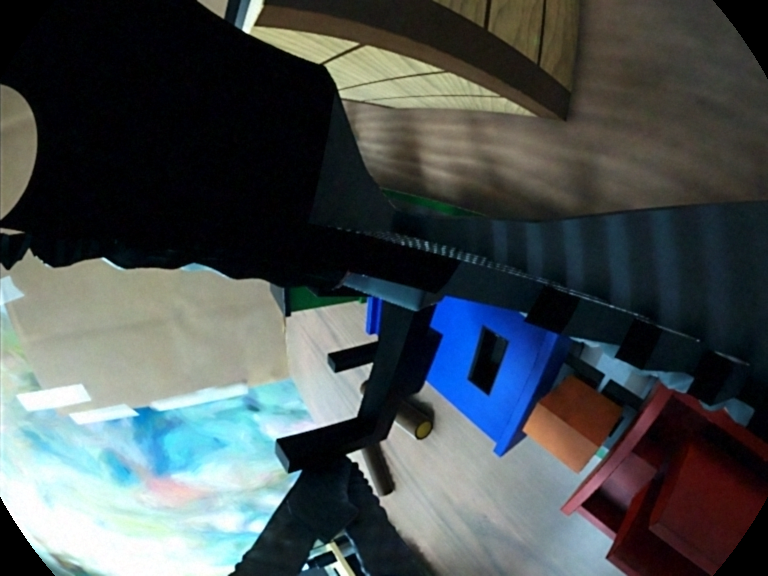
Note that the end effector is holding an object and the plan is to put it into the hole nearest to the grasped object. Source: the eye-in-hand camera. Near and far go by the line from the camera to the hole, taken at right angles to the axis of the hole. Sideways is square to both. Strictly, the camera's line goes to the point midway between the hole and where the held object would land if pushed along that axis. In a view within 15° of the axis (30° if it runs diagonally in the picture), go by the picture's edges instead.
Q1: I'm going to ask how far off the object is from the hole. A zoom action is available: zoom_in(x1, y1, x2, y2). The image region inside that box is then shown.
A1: zoom_in(270, 210, 580, 520)
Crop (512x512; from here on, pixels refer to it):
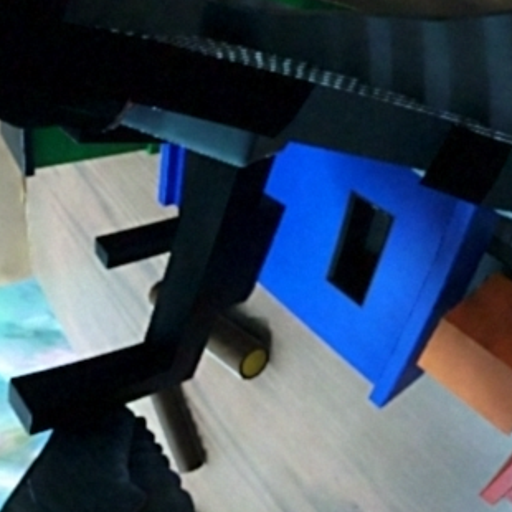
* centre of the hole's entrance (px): [357, 251]
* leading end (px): [256, 242]
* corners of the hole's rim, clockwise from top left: [353, 195], [390, 218], [360, 303], [329, 278]
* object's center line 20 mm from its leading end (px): [172, 261]
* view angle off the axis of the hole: 44.0 degrees
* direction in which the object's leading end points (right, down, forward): [0.73, 0.02, 0.68]
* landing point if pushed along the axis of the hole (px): [343, 211]
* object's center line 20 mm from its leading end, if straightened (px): [159, 274]
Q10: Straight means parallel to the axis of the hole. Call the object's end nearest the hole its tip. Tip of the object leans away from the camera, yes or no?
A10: Yes
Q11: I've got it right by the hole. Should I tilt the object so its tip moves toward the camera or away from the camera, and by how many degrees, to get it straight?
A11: Tip toward the camera, 14.0°
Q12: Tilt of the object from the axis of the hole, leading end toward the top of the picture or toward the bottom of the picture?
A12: down
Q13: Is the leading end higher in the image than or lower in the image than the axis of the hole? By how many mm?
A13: 9.0 mm higher
